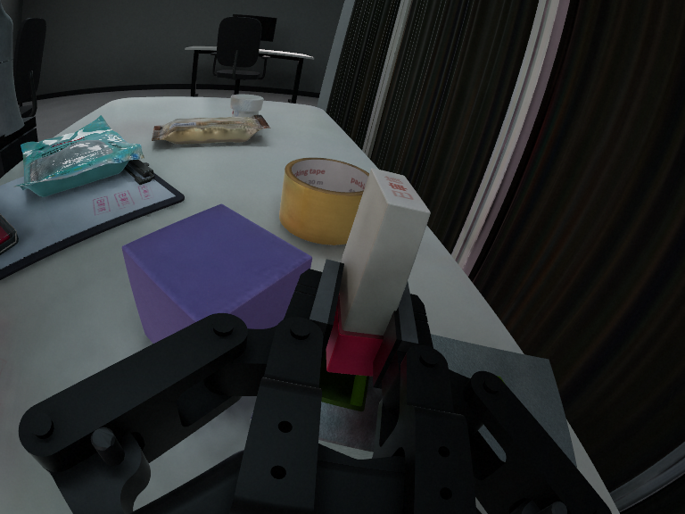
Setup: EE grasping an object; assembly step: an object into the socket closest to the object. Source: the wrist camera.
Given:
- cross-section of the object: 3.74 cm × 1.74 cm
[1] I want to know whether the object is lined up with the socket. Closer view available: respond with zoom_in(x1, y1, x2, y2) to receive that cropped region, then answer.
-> zoom_in(230, 100, 540, 410)
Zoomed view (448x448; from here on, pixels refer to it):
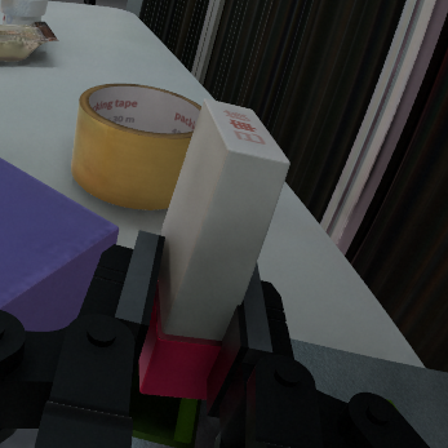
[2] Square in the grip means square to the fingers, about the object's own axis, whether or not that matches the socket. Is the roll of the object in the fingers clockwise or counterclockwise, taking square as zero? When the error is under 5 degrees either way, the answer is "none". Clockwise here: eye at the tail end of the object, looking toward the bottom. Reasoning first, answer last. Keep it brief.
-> Across its bottom, its midline runs from (138, 339) to (200, 347)
Square in the fingers, that would run from (138, 336) to (200, 350)
So it's rolled about 8° counterclockwise
=> counterclockwise
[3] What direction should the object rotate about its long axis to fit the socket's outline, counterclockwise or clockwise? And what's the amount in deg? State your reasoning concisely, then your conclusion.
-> Across its bottom, its midline runs from (138, 339) to (200, 347)
Matched to the socket, that would run from (138, 335) to (200, 352)
So it's rolled about 12° counterclockwise
=> clockwise, 12 degrees
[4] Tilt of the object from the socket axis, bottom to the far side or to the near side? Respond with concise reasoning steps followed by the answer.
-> If it were straight, the object would be seen about 42° from end-on
It's seen about 47° from end-on
Its tail end leans 47 - 42 = 5° to the far side, so its bottom points to the near side
=> near side
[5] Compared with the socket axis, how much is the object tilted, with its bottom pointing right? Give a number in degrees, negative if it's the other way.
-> -1
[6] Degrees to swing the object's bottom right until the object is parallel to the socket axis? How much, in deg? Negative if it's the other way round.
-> 1
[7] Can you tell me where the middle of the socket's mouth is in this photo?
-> (165, 376)
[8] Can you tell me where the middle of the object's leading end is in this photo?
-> (169, 343)
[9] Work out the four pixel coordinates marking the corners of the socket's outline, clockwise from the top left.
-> (143, 319), (207, 336), (190, 444), (113, 424)
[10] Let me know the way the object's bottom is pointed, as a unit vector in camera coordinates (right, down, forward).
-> [-0.23, 0.83, 0.50]
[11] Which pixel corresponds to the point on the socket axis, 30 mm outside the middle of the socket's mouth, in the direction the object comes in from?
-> (189, 307)
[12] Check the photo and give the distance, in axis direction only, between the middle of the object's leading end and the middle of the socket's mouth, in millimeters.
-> 15.0 mm
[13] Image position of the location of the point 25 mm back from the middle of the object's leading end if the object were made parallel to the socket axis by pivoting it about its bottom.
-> (191, 276)
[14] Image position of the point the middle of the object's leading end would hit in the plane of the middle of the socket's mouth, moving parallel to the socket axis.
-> (158, 375)
